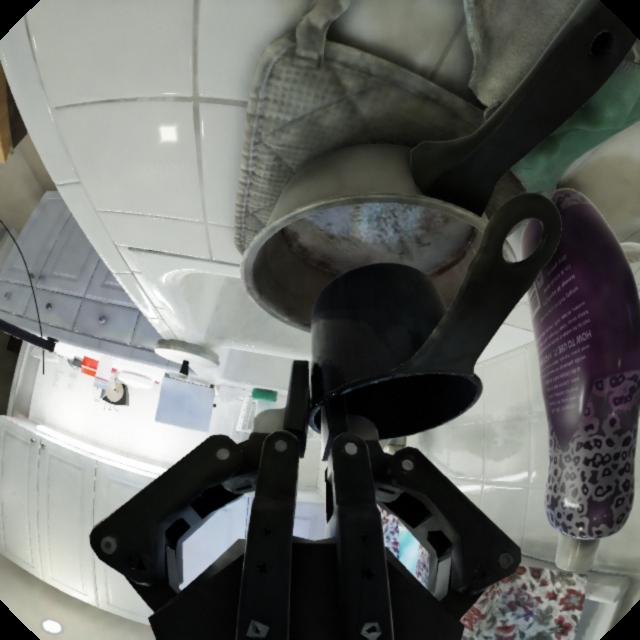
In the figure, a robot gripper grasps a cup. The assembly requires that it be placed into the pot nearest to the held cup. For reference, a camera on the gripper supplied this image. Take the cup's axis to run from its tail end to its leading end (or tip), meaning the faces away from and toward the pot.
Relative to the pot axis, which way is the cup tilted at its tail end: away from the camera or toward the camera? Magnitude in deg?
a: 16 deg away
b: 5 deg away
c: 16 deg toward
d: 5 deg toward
c

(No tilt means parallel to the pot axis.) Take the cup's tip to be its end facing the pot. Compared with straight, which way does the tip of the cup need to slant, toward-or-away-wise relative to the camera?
Toward the camera

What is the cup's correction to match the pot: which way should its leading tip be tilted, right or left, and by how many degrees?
Right, 11 degrees

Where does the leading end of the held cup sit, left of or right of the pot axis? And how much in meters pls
left, 0.0026 m

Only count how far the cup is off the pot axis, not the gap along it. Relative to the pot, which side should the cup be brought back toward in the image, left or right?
Right

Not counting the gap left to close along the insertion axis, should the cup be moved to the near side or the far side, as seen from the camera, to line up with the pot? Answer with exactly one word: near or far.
far

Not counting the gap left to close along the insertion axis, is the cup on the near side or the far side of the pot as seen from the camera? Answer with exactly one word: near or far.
near

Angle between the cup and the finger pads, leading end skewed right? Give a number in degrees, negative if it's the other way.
-4
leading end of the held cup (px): (376, 309)
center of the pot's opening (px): (380, 297)
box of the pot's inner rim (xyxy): [250, 202, 510, 340]
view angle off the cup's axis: 50 deg
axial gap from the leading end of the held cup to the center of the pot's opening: 0.0127 m
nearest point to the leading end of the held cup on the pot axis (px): (380, 317)
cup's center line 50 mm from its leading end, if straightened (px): (372, 402)
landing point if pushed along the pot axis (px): (376, 289)
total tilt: 19 deg
